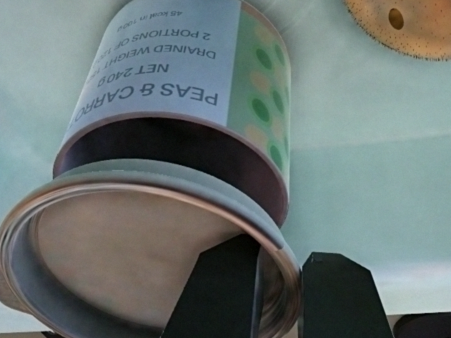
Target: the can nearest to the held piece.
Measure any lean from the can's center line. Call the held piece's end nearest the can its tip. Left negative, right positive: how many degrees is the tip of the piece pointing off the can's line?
3°
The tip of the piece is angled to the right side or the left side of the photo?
It is angled to the right side.
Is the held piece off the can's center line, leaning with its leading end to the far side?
Yes
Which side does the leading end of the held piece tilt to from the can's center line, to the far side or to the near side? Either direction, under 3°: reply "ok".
Far side
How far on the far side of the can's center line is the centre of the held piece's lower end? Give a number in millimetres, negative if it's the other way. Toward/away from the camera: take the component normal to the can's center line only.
-12
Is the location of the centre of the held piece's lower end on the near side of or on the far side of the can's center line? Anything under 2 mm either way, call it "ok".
Near side
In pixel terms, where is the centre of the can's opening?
[171, 200]
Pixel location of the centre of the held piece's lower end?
[158, 256]
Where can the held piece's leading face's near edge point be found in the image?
[176, 162]
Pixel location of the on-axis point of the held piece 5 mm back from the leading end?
[153, 274]
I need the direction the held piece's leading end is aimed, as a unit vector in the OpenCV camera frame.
[0.09, -0.67, 0.73]
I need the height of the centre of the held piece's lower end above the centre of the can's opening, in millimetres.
25 mm
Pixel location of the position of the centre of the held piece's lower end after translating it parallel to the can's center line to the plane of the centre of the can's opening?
[174, 172]
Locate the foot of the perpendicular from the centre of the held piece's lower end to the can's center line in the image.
[155, 282]
